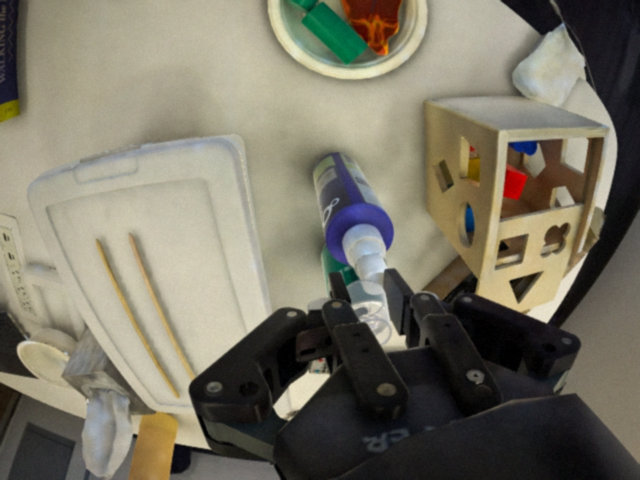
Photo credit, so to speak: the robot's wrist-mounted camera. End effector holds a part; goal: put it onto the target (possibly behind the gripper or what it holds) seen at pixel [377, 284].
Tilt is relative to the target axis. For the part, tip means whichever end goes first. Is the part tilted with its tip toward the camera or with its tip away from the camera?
It's tilted 10.7° with its tip away from the camera.

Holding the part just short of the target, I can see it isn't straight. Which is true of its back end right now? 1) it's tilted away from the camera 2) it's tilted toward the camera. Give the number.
2

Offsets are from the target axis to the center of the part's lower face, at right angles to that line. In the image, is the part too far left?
Yes
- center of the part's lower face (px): [362, 299]
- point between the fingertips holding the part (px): [361, 285]
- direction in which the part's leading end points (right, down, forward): [-0.03, -0.37, 0.93]
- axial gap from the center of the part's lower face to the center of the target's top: 11 mm
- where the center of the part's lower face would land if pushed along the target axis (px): [359, 286]
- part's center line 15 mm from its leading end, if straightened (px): [368, 318]
